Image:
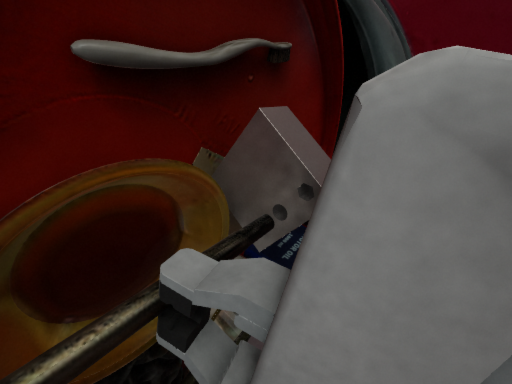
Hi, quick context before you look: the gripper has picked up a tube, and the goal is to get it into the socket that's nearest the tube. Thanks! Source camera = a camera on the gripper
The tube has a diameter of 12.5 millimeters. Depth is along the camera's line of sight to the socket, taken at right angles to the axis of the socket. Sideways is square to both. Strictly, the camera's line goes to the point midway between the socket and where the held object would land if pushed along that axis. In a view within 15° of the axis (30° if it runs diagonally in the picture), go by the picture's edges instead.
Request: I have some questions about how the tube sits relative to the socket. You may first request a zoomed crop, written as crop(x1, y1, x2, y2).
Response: crop(210, 170, 320, 280)
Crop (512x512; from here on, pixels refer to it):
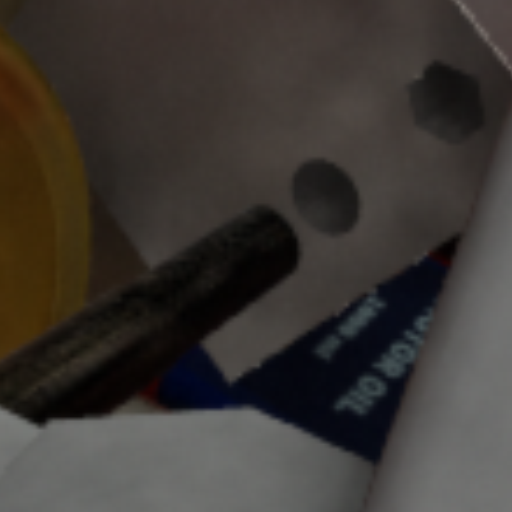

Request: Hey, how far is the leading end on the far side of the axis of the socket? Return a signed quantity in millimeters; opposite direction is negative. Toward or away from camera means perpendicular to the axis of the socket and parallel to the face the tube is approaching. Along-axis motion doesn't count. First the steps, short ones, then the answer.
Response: Leading end at (270,240), socket at (325,197)
Gap along the axis ≈ 19.8 mm
Pushed straight in, it lands at (343,191)
Its miss has a component of 18.5 px nearer to the camera
Scale that way ≈ 4.74 px/mm
Offset = 18.5 / 4.74 = 3.9 mm
Final answer: -3.9
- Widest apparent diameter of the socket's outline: 83 px
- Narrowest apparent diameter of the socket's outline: 62 px
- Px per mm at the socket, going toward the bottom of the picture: 6.2
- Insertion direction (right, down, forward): [0.62, -0.30, 0.72]
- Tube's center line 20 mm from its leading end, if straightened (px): (182,299)
